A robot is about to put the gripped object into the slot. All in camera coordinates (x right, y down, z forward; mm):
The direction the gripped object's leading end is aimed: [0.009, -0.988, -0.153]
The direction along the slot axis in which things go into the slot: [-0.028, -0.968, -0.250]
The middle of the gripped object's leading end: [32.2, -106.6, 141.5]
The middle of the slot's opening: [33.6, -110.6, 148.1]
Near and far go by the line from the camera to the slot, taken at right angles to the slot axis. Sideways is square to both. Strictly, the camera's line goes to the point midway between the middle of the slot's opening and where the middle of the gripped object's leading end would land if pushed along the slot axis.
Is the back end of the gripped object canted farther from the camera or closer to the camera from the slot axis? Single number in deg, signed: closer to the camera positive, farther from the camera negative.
6
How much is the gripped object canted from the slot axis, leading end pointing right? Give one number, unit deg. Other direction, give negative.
1
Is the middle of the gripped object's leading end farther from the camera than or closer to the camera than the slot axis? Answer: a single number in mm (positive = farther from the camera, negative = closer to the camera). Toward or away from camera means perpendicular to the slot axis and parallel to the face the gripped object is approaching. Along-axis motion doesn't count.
-7.5
